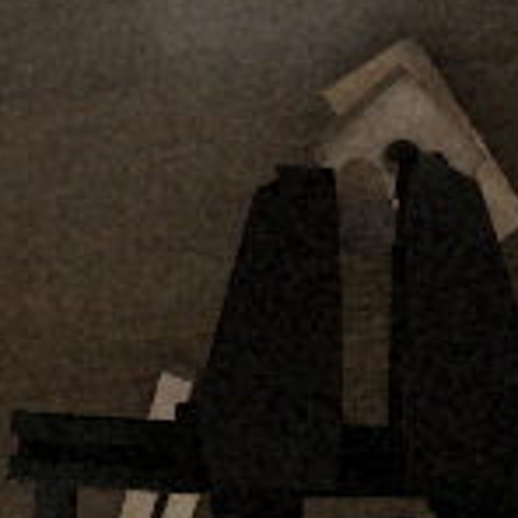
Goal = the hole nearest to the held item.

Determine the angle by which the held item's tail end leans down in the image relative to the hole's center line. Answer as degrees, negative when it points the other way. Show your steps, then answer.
Leading end at x=359, y=179
30 mm back along its center line: x=363, y=206
If it were straight, that would be at x=360, y=219
The difference has a component of 12.6 px up in the image
At about 5.79 px/mm, that's 12.6 / 5.79 = 2.2 mm
Its tail end leans asin(2.2 / 30) = 4° that way, so its leading end points down in the image
Final answer: -4
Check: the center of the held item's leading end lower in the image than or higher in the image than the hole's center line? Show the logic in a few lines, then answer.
Leading end at x=359, y=179, hole at x=402, y=159
Gap along the axis ≈ 28.8 mm
Pushed straight in, it lands at x=358, y=152
Its miss has a component of 7.7 px up in the image
Scale that way ≈ 4.13 px/mm
Offset = 7.7 / 4.13 = 1.9 mm
Final answer: Higher
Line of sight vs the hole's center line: 12°
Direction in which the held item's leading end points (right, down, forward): [-0.06, -0.17, 0.98]
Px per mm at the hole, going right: 4.2
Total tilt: 4°
